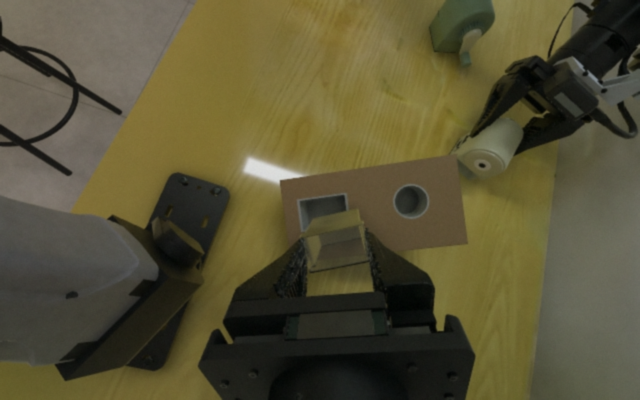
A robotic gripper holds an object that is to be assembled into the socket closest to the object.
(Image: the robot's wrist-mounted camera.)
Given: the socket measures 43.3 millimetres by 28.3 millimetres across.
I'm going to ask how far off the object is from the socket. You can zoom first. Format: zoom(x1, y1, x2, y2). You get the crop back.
zoom(270, 150, 410, 290)
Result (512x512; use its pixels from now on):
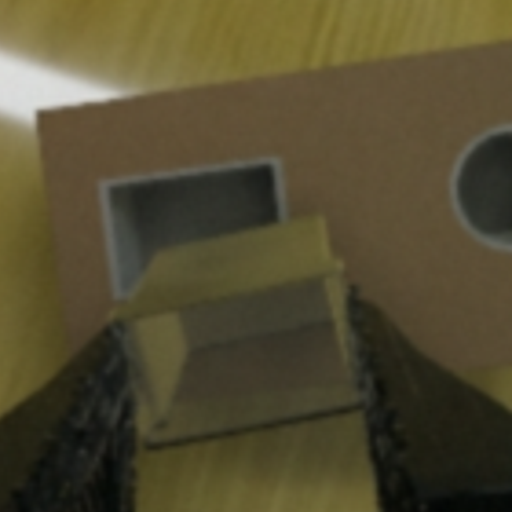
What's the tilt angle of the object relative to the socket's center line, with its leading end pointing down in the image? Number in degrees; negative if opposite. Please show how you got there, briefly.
Leading end at [253, 283]
50 mm back along its center line: [242, 352]
If it were straight, that would be at [238, 317]
The difference has a component of 35.2 px down in the image
At about 4.98 px/mm, that's 35.2 / 4.98 = 7.1 mm
Its tail end leans asin(7.1 / 50) = 8° that way, so its leading end points up in the image
Final answer: -8
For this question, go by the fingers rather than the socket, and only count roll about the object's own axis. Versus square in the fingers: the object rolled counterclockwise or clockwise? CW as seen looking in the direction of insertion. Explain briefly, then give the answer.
Across its leading end, its midline runs from [173, 300] to [335, 265]
Square in the fingers, that would run from [171, 291] to [336, 275]
So it's rolled about 7° counterclockwise
Final answer: Counterclockwise
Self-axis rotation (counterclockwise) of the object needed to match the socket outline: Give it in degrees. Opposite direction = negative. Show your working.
Across its leading end, its midline runs from [173, 300] to [335, 265]
Matched to the socket, that would run from [172, 293] to [336, 273]
So it's rolled about 6° counterclockwise
Final answer: -6
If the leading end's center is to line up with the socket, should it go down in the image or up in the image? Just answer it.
Up
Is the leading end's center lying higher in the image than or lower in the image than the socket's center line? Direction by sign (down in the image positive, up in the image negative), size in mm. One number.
13.1
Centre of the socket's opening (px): [196, 229]
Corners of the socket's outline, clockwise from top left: [106, 186], [272, 163], [287, 273], [121, 293]
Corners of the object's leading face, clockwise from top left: [159, 249], [322, 212], [347, 317], [187, 351]
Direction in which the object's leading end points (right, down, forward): [0.12, -0.17, 0.98]
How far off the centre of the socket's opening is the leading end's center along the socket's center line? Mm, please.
Unclear from nearly end-on: probably 0 to 14 mm. A side view would help.
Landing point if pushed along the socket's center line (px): [254, 280]
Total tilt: 8°
